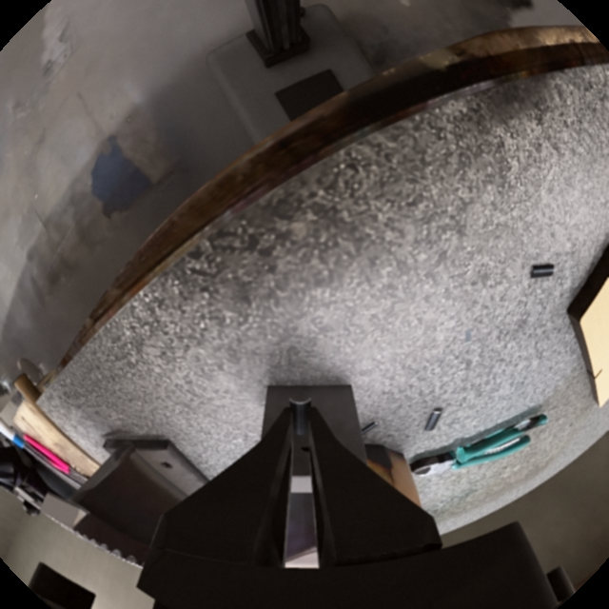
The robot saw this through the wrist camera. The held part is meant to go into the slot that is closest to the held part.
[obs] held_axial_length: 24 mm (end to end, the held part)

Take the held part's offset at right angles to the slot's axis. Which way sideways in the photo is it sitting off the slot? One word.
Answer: left

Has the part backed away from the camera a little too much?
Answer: No

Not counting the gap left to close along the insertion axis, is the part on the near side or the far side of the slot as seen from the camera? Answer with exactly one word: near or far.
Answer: near

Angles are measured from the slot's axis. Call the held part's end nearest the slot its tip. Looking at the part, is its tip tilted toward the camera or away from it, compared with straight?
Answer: away

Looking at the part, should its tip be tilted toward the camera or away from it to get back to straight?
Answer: toward

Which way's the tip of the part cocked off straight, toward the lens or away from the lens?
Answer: Away
